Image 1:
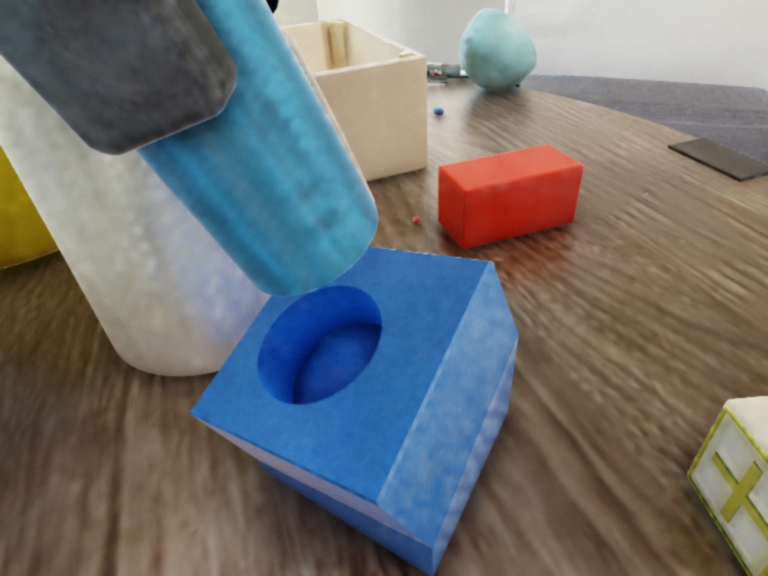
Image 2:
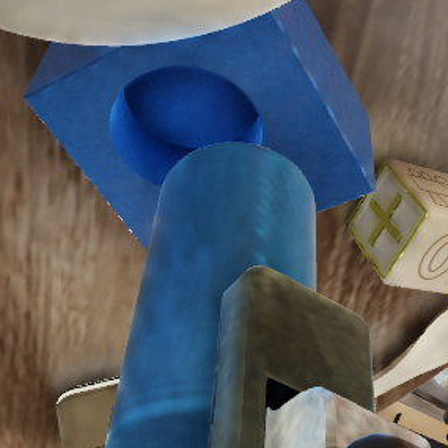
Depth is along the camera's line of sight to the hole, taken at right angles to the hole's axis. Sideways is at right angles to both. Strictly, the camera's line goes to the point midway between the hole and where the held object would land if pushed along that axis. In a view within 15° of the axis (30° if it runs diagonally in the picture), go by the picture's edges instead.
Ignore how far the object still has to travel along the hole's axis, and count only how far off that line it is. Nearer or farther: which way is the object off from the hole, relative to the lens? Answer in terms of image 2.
Nearer
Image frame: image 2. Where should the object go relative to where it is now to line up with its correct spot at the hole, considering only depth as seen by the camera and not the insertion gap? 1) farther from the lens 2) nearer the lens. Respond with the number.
1
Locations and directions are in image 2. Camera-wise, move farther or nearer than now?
Farther
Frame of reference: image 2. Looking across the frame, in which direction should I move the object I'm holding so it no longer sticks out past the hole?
To the left.
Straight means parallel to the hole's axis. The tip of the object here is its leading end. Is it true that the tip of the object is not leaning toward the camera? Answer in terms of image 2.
Yes
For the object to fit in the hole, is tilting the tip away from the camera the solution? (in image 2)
No
